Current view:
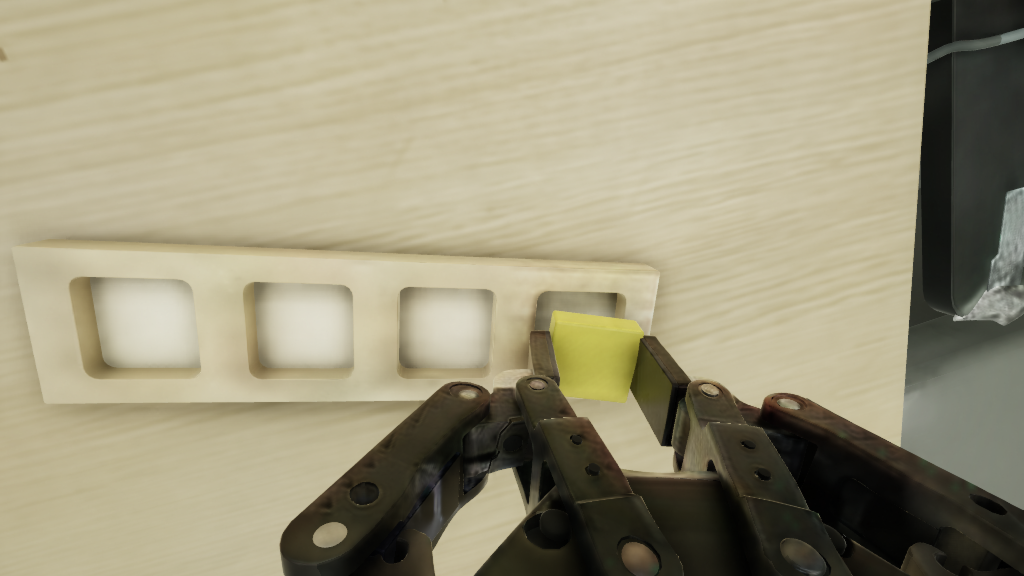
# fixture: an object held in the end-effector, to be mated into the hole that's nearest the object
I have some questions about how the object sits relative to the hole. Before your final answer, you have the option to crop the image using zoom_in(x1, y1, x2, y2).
zoom_in(470, 240, 690, 460)
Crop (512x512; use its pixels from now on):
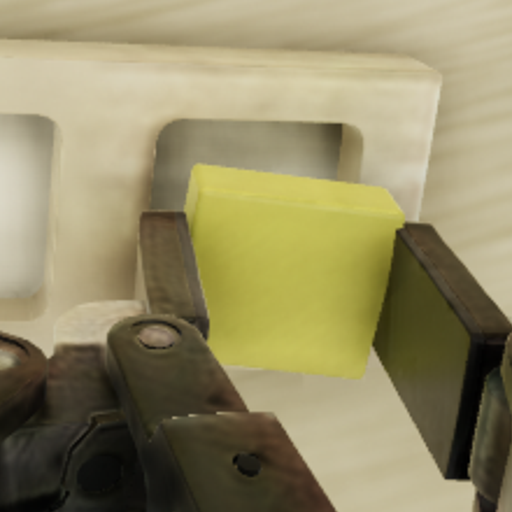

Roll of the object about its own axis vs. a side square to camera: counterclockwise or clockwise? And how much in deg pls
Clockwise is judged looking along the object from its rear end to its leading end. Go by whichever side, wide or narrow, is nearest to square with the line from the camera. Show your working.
Across its leading end, its midline runs from (176,245) to (366,268)
Square to the camera, that would run from (181,291) to (364,221)
So it's rolled about 31° clockwise
Answer: 31 degrees clockwise

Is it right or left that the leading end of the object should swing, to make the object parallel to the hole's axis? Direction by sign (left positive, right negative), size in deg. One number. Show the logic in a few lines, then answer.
Leading end at (272,256)
10 mm back along its center line: (284,286)
If it were straight, that would be at (292,282)
The difference has a component of 7.8 px left
At about 6.28 px/mm, that's 7.8 / 6.28 = 1.2 mm
Its rear end leans asin(1.2 / 10) = 7° that way, so its leading end points right
Answer: 7

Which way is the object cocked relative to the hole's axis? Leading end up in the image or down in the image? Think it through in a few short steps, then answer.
Leading end at (272,256)
10 mm back along its center line: (284,286)
If it were straight, that would be at (292,282)
The difference has a component of 3.3 px down in the image
At about 5.99 px/mm, that's 3.3 / 5.99 = 0.6 mm
Its rear end leans asin(0.6 / 10) = 3° that way, so its leading end points up in the image
Answer: up

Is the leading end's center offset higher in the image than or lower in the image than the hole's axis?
lower

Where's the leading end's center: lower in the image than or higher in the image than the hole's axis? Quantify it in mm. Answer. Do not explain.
3.4 mm lower

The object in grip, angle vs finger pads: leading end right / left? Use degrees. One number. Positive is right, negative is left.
0

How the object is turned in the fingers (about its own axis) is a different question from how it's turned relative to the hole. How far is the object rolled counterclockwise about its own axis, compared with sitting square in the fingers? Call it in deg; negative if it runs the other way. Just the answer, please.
-6

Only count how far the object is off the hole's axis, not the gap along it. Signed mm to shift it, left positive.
1.8 mm

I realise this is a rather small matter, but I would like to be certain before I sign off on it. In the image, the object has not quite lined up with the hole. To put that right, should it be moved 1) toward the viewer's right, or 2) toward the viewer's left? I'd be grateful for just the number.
2

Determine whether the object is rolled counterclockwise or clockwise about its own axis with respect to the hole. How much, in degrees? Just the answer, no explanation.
4 degrees clockwise

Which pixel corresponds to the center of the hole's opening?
(252,224)

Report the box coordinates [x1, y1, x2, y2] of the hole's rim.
[138, 116, 367, 323]

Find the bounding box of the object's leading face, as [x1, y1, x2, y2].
[161, 160, 387, 346]

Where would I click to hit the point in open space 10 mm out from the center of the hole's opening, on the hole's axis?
(270,247)

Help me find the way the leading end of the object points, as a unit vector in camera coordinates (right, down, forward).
[-0.03, -0.32, 0.95]

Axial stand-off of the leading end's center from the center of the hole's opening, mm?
5.8 mm

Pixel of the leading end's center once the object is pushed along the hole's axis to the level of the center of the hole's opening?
(261,242)

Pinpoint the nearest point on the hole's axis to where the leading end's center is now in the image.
(262,237)
